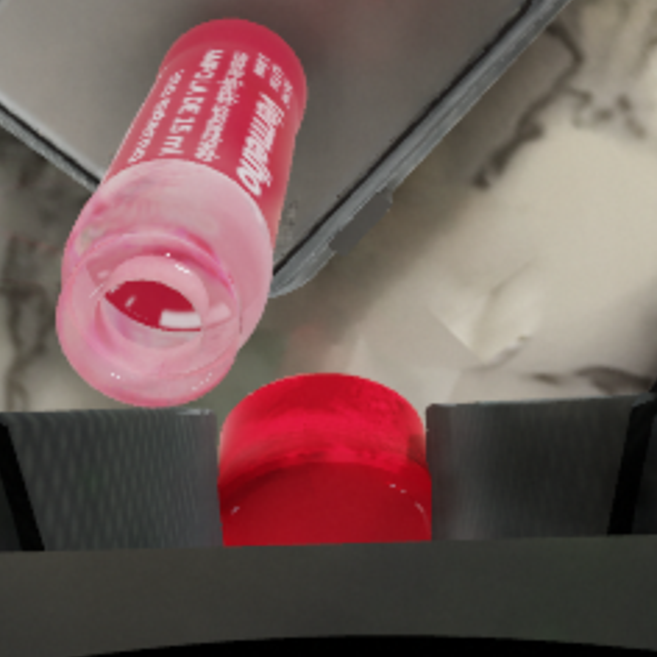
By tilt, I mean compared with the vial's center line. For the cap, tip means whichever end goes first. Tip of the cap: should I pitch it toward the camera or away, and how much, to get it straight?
Away, 14°
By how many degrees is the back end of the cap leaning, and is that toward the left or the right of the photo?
9°, toward the right.
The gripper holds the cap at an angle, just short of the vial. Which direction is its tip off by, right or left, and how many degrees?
Left, 9 degrees
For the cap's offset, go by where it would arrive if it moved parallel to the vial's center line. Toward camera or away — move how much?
1.4 mm toward the camera.
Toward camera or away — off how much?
1.4 mm away from the camera.
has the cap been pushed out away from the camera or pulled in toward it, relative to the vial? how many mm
pushed out away from the camera, 1.4 mm
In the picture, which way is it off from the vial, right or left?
right
